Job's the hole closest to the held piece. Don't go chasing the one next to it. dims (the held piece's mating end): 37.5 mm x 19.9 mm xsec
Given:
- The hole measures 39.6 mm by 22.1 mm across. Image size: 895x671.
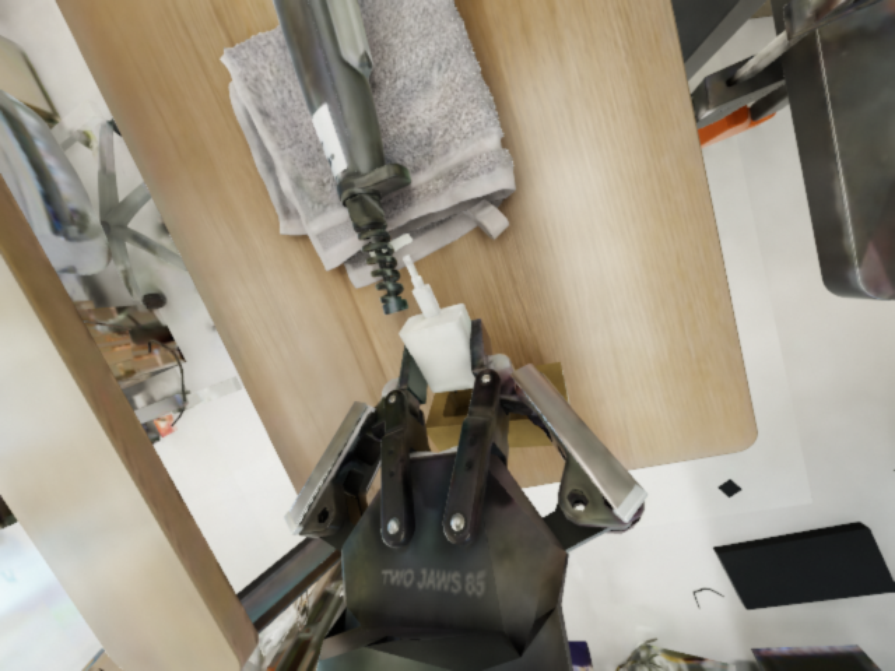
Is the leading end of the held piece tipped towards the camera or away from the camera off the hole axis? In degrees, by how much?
towards, 2°
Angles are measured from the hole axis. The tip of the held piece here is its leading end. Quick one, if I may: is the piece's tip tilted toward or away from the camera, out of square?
Toward
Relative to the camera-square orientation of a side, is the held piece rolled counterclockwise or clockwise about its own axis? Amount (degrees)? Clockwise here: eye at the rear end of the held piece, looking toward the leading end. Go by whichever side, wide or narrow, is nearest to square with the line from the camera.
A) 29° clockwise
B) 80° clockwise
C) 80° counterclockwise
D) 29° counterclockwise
A
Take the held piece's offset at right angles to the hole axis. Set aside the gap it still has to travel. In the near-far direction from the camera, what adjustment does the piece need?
Move it nearer the camera.
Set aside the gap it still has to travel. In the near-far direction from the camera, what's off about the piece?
It's too far from the camera.
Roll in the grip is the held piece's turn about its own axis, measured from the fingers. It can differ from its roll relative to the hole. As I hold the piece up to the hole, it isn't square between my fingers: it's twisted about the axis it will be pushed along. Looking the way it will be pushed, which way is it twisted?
Clockwise
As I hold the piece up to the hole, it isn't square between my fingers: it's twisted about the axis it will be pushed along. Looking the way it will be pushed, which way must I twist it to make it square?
Counterclockwise
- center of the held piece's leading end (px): [465, 389]
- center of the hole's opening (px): [471, 401]
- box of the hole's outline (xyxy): [441, 385, 501, 417]
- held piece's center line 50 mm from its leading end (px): [435, 327]
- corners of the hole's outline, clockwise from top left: [448, 392], [501, 385], [499, 411], [441, 417]
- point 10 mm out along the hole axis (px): [466, 391]
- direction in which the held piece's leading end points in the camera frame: [0.38, 0.80, 0.47]
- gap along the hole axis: 10 mm
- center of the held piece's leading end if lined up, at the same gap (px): [466, 391]
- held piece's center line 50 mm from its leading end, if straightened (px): [434, 329]
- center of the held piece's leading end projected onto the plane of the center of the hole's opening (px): [470, 399]
